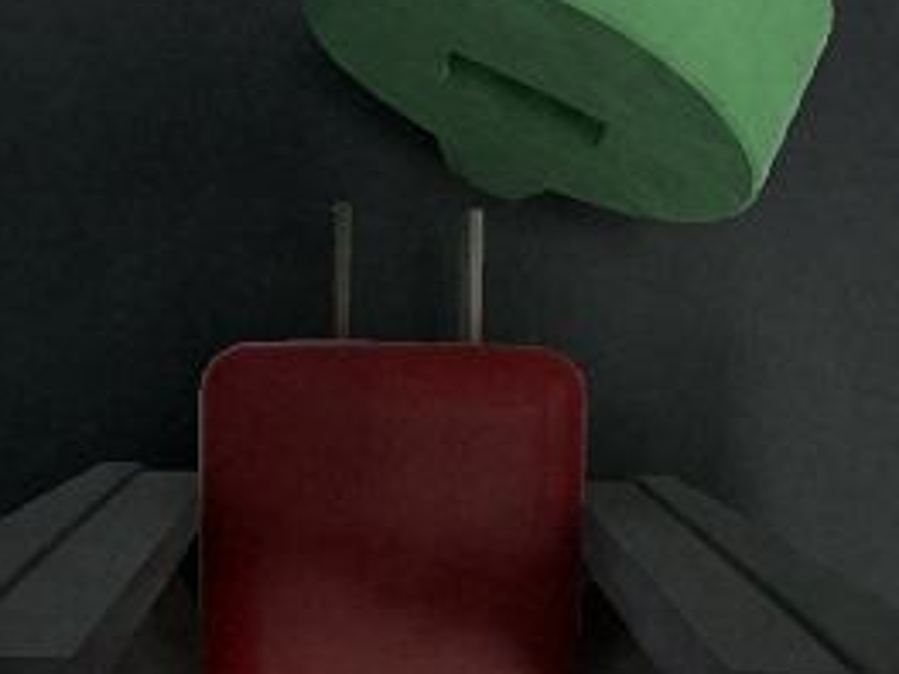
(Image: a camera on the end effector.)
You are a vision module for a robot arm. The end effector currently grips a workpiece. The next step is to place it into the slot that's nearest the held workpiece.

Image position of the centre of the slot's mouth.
(525, 101)
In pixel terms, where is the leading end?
(406, 209)
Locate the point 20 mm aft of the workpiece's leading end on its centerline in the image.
(405, 407)
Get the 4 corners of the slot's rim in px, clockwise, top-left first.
(449, 49), (613, 127), (593, 151), (441, 78)
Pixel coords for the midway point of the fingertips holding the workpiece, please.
(385, 572)
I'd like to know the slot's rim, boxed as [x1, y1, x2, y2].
[441, 49, 613, 151]
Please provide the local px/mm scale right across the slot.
11.1
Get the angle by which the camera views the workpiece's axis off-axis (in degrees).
76
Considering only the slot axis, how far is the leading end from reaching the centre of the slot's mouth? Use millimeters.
11.9 mm
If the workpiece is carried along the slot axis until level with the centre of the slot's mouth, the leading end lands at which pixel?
(456, 110)
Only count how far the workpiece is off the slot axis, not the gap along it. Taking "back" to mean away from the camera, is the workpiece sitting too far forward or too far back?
too far back
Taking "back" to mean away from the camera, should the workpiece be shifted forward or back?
forward
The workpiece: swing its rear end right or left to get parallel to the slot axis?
Left
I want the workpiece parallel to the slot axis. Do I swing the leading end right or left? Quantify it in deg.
25 degrees right
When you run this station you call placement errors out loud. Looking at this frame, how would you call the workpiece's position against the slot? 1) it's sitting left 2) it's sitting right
1
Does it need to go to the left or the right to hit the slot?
right
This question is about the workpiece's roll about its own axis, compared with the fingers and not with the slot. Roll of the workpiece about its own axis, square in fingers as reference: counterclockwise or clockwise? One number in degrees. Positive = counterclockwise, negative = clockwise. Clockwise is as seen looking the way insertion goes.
-3
